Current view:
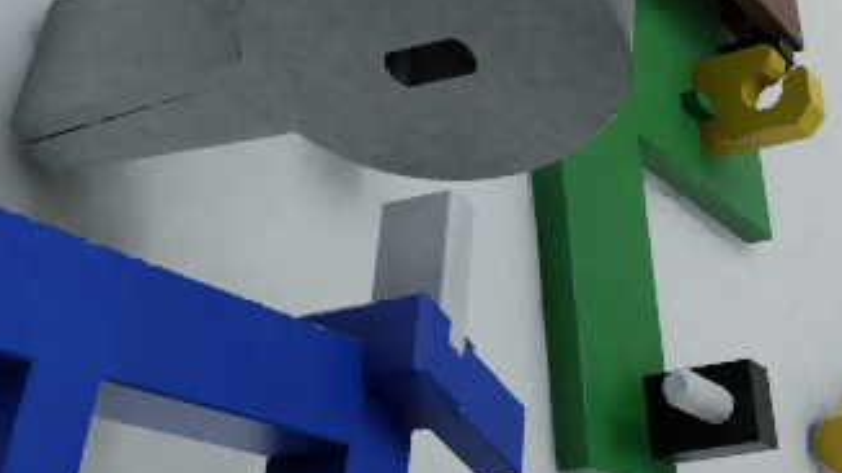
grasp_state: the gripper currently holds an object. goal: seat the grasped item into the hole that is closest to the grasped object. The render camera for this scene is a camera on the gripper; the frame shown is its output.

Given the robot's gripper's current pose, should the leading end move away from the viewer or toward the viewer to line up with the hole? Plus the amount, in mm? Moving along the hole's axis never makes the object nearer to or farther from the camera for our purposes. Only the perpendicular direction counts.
1.5 mm toward
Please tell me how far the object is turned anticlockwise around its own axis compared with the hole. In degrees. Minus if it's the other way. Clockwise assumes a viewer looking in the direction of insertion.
2
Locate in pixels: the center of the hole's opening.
(430, 63)
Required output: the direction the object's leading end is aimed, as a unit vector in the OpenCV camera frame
[0.11, -0.76, 0.64]
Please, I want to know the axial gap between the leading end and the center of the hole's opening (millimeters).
20.1
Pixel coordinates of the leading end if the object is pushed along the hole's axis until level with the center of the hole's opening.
(446, 73)
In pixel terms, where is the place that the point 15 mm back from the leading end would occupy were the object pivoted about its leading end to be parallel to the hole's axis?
(413, 323)
